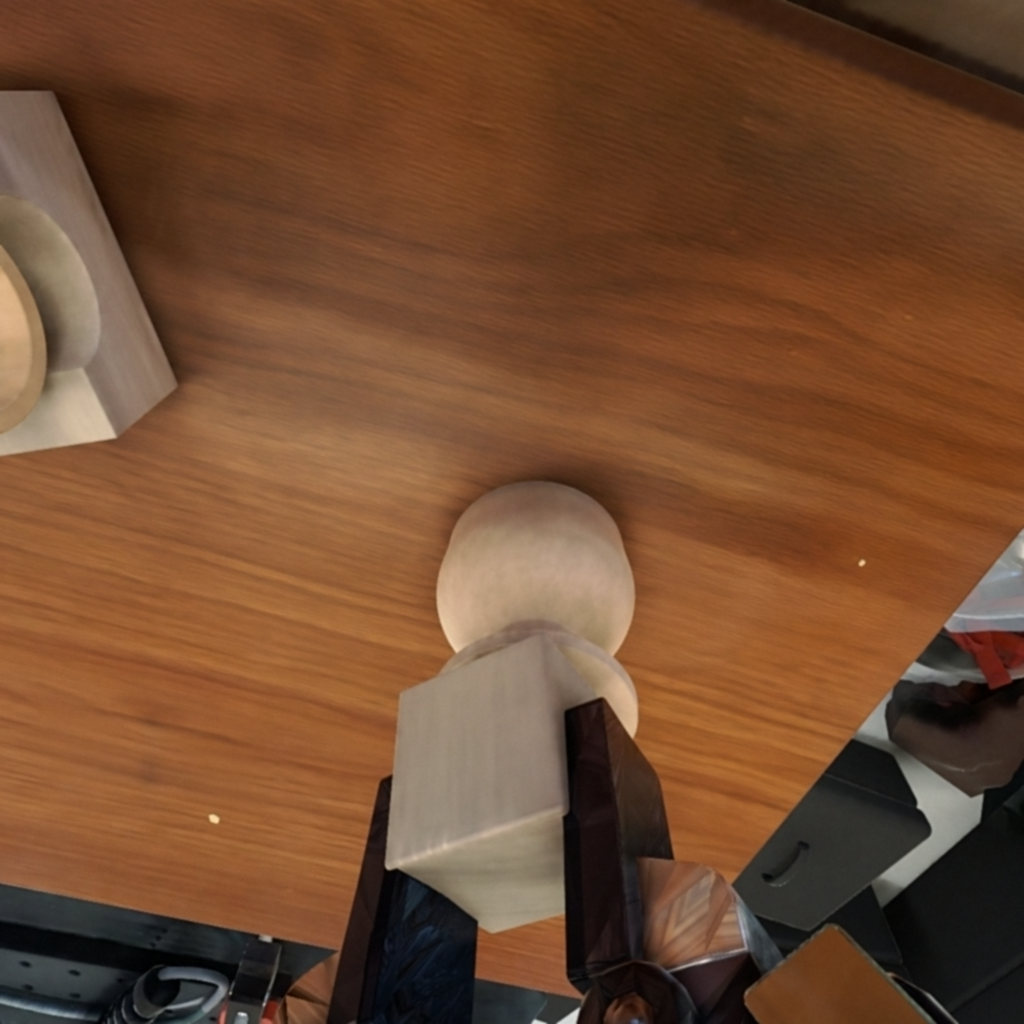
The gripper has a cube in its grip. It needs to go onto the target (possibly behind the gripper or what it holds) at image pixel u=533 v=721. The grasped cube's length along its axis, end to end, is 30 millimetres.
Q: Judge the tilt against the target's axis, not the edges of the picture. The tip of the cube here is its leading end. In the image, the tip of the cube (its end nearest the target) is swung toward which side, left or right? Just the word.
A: left
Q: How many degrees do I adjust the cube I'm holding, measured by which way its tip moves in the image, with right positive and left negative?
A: 4°
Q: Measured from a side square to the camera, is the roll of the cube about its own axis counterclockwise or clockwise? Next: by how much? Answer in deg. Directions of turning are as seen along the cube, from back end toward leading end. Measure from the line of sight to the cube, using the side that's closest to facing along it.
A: 29° counterclockwise
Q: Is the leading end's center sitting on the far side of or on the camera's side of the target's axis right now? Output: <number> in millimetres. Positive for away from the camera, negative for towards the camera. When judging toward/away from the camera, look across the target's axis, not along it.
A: -14
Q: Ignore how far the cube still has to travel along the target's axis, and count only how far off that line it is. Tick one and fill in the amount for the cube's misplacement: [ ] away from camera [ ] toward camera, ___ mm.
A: Toward camera, 14 mm
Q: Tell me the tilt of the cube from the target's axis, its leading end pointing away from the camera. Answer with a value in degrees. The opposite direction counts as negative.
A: -8
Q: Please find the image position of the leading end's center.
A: (512, 705)
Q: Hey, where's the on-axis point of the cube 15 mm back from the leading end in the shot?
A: (515, 785)
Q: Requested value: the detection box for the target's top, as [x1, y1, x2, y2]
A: [428, 642, 638, 789]
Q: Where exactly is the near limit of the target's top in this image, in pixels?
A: (536, 642)
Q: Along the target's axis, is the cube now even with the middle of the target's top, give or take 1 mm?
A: No
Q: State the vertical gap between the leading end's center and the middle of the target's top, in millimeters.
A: 9
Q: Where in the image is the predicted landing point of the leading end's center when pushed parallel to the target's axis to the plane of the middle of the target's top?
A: (514, 669)
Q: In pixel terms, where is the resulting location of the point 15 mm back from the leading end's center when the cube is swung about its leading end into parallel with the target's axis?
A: (508, 776)
